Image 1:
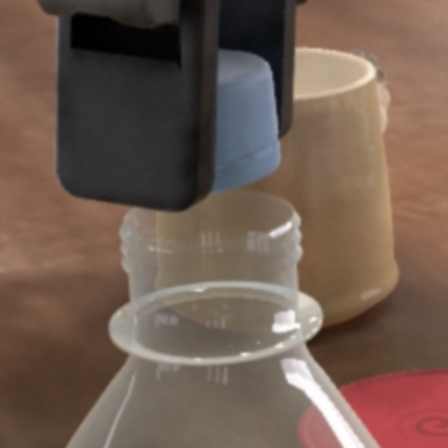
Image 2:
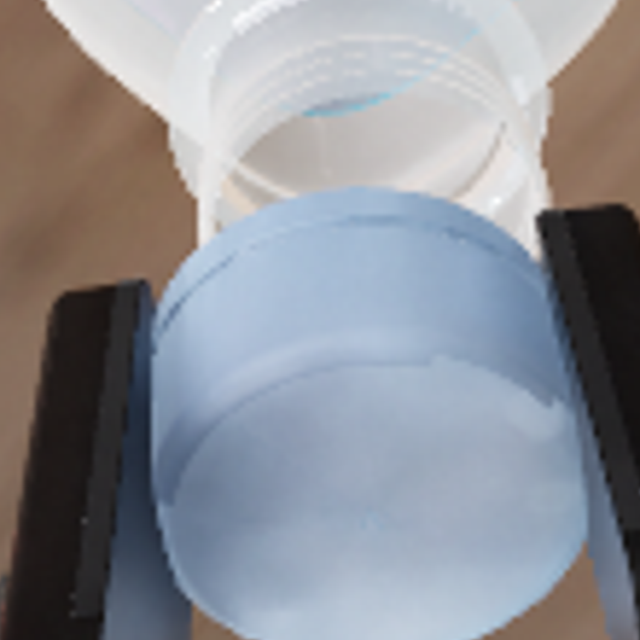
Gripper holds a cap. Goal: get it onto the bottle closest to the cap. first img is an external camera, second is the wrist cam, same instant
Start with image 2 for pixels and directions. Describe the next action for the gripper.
Tilt the cap's tail end 2 degrees toward the viewer, pivoting on its leading end. Shift the cap 3 mm to the right and 6 mm toward the viewer. Then slide it straight on.
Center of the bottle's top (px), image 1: x=209, y=218
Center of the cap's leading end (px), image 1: x=178, y=171
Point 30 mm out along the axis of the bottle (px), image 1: x=197, y=20
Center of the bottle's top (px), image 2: x=375, y=229
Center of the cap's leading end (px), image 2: x=356, y=349
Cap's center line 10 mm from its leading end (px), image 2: x=367, y=451
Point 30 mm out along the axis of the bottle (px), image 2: x=421, y=534
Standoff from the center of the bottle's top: 6 mm
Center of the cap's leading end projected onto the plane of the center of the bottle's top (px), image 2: x=349, y=296
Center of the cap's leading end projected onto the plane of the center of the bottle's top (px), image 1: x=180, y=209

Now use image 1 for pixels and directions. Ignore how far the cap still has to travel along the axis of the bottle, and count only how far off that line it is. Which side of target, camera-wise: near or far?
Far.

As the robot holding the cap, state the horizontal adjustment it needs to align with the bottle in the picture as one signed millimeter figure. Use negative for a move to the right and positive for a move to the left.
-4 mm

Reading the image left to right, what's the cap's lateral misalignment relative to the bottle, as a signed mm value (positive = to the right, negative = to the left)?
-4 mm
